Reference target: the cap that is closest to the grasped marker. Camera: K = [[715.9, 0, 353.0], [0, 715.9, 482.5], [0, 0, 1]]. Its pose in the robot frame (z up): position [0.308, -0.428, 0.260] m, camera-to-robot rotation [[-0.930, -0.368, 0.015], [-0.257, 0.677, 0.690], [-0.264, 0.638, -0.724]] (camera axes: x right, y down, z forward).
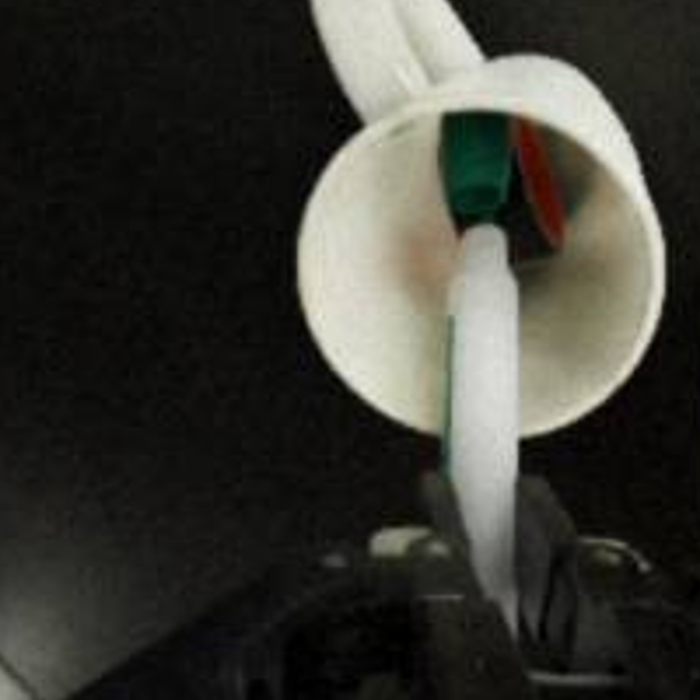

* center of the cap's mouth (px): [475, 198]
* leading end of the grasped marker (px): [484, 212]
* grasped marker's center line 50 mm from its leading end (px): [480, 391]
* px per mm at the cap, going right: 3.9
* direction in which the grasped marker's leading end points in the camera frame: [0.06, -0.97, 0.22]
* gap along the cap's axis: 0.0030 m
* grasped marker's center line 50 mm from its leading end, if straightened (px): [477, 397]

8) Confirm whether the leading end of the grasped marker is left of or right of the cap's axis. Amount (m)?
right, 0.0025 m

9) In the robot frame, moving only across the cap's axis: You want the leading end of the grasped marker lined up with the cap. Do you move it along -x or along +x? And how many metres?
+x, 0.0026 m

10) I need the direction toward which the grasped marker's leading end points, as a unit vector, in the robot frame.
[0.31, -0.52, -0.80]

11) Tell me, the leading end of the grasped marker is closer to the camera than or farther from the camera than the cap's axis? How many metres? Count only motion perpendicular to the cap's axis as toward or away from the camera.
farther, 0.0018 m

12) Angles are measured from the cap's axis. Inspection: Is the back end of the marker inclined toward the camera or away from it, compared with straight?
The back end is inclined 6° toward the camera.

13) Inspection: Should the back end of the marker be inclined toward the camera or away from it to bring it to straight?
The back end should be inclined 6° away from the camera.

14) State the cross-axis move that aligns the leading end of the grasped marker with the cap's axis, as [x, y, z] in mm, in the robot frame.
[2.6, -0.4, 1.5]
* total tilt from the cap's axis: 6°
